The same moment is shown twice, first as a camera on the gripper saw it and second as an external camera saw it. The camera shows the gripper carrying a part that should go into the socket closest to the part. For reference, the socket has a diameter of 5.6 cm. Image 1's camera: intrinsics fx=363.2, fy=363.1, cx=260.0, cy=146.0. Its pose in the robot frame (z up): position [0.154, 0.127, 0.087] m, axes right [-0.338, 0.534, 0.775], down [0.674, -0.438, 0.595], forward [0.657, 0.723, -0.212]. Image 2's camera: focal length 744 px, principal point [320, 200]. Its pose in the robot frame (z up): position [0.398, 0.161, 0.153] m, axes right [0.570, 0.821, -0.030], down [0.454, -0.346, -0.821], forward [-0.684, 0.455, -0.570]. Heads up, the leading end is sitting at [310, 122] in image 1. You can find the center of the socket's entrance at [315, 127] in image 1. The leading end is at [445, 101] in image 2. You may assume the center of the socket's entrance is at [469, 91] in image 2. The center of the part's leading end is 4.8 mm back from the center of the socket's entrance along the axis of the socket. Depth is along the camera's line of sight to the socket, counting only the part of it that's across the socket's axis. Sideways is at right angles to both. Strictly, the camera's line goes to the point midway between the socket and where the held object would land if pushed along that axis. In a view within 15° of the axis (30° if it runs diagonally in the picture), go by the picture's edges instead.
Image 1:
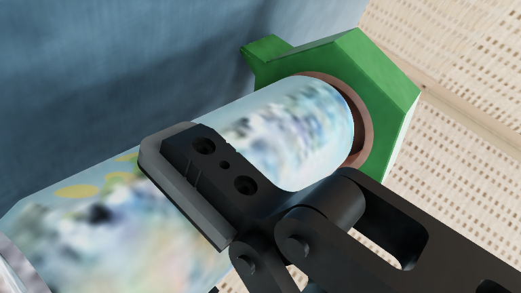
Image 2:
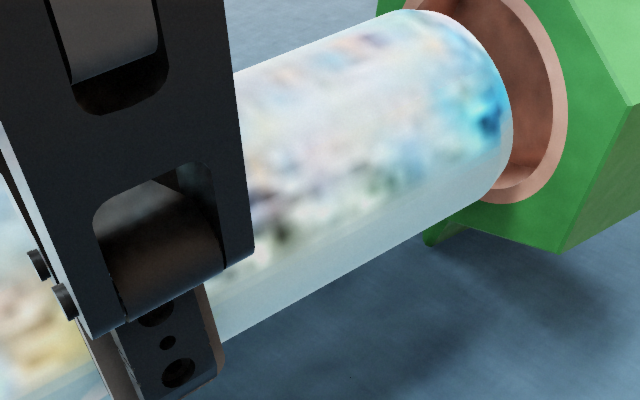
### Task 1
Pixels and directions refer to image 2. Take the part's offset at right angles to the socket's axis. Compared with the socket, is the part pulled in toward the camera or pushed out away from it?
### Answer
Pushed out
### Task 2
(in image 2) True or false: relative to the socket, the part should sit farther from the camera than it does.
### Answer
False
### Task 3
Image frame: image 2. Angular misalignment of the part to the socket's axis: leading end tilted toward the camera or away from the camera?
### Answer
Toward
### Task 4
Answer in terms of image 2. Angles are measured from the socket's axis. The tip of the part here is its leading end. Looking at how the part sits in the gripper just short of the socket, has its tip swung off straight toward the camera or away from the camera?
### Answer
Its tip has swung 3° toward the camera.
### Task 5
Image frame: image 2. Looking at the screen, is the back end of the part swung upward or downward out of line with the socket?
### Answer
downward
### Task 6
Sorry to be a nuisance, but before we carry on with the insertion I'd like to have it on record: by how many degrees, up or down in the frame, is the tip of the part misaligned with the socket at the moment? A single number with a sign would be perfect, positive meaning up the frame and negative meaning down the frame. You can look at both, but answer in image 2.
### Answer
+4°
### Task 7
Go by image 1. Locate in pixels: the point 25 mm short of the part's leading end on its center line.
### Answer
[285, 139]
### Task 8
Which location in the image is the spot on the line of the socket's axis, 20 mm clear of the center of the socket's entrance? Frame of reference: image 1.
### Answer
[299, 143]
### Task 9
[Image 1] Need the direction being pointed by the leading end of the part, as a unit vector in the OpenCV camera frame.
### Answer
[0.59, -0.38, 0.71]
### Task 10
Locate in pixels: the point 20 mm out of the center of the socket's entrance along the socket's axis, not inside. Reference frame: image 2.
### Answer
[413, 112]
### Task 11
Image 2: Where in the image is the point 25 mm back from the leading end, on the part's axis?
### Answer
[372, 135]
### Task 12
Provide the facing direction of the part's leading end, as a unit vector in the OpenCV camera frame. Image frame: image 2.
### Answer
[0.82, -0.41, 0.40]
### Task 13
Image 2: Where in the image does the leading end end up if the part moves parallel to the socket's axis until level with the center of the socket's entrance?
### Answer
[458, 96]
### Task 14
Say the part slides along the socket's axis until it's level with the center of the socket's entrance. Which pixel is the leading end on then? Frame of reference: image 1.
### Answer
[314, 119]
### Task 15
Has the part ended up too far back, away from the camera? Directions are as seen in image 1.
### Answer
No
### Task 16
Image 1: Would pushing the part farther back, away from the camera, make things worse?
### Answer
No
